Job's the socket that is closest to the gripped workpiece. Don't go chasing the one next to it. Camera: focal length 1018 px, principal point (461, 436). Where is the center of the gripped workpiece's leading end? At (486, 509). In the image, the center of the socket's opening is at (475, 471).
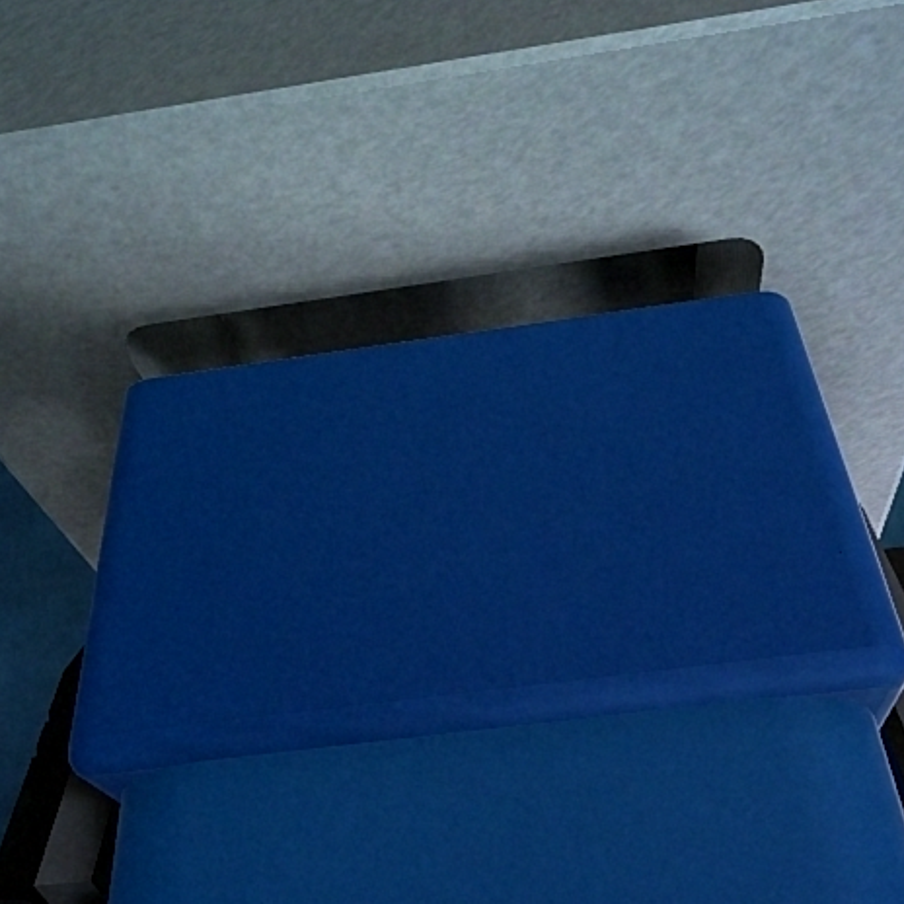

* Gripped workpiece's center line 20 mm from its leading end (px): (501, 666)
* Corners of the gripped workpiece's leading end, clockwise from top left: (113, 381), (795, 283), (738, 595), (296, 649)
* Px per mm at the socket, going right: 7.8
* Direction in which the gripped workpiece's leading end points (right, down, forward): [-0.06, -0.81, 0.58]
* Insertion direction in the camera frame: [-0.06, -0.79, 0.61]
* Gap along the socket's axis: 8.9 mm
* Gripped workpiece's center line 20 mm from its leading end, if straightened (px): (501, 663)
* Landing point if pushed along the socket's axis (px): (481, 450)
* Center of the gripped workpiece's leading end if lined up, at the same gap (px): (480, 530)

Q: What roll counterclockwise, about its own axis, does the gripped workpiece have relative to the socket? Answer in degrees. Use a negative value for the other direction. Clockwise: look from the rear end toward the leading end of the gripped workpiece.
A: 0

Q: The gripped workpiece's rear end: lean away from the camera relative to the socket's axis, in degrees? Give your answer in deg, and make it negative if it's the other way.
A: 2

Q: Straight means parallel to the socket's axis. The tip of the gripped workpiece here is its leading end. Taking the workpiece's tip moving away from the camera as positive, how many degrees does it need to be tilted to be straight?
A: 2°

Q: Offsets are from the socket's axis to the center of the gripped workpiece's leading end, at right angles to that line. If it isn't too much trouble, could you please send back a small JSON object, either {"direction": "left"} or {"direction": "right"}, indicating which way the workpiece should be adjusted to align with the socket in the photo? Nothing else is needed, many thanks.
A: {"direction": "left"}

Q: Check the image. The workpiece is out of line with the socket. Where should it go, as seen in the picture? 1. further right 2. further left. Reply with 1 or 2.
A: 2

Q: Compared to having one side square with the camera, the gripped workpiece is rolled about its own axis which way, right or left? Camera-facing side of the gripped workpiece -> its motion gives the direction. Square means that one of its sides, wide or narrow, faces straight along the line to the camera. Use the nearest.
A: Left

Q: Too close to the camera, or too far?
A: Too close.

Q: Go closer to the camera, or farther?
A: Farther.
